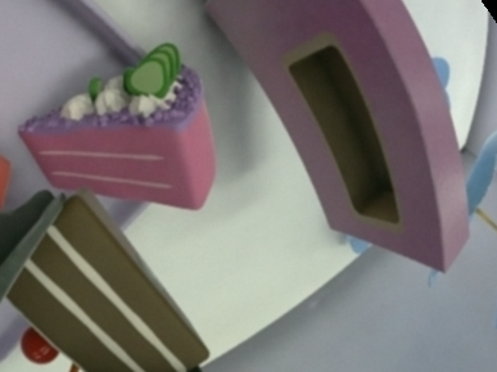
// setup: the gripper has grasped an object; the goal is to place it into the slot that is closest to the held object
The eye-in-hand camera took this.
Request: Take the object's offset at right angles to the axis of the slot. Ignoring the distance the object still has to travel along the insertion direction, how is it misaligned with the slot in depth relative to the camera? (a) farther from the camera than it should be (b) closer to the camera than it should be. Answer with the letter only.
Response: a
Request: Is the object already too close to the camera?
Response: No
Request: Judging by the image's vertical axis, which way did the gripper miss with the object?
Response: Up
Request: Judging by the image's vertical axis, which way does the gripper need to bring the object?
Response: Down
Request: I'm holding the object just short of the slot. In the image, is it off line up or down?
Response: up
